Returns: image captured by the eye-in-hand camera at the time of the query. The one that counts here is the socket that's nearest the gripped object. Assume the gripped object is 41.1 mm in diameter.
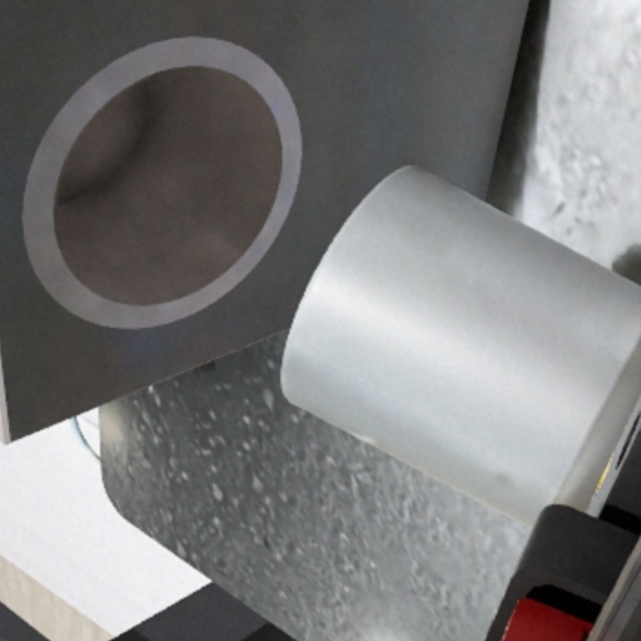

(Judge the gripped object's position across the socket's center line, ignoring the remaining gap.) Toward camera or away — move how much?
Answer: 1.9 mm toward the camera.

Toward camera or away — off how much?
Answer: 1.9 mm away from the camera.

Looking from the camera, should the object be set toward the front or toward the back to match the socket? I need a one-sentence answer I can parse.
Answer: It should be set toward the front.

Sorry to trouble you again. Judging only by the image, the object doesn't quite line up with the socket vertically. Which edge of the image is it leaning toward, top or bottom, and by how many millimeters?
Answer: Top, 2.8 mm

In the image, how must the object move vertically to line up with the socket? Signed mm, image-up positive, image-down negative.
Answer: -2.8 mm

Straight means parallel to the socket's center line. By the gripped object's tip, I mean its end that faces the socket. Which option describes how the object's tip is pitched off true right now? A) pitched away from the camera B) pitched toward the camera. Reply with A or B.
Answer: B

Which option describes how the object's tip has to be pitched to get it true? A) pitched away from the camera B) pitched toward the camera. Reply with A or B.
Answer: A

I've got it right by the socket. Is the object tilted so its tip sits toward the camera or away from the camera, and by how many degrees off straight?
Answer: Tip toward the camera, 17°
